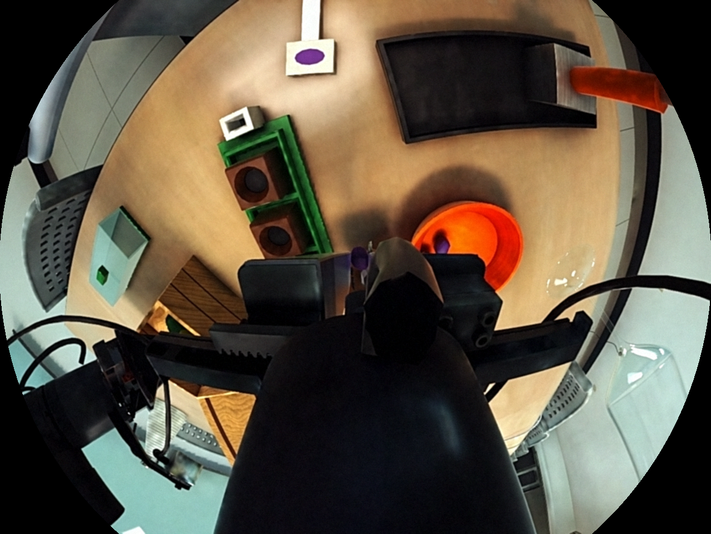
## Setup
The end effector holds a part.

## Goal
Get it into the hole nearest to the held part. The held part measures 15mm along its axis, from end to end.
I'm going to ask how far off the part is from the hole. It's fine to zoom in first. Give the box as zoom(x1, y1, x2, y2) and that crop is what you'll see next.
zoom(310, 210, 410, 310)
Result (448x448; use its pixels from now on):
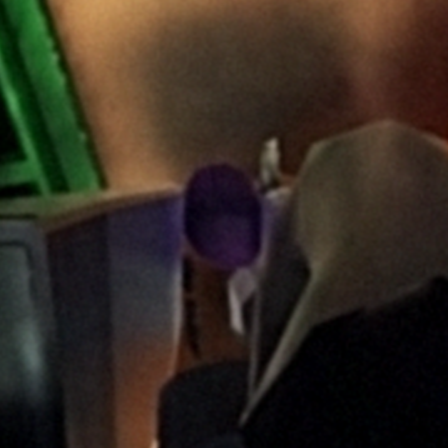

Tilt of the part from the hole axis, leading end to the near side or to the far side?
Near side

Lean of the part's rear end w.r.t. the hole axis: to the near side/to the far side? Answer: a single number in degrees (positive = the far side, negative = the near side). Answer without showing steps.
16

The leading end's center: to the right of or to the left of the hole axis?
Left

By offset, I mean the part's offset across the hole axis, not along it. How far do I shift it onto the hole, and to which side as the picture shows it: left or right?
4 mm to the right

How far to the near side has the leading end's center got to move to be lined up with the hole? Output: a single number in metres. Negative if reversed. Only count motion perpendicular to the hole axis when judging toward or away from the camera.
0.003

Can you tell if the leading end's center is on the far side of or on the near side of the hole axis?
Far side

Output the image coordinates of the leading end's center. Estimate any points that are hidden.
(239, 255)

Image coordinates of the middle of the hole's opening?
(282, 294)

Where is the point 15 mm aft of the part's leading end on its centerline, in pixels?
(209, 177)

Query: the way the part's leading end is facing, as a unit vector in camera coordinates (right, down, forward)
[0.28, 0.69, 0.67]

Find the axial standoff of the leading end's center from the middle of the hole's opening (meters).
0.009 m

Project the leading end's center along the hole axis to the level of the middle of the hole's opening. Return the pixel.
(252, 285)

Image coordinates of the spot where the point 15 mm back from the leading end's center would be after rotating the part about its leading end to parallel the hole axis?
(215, 200)
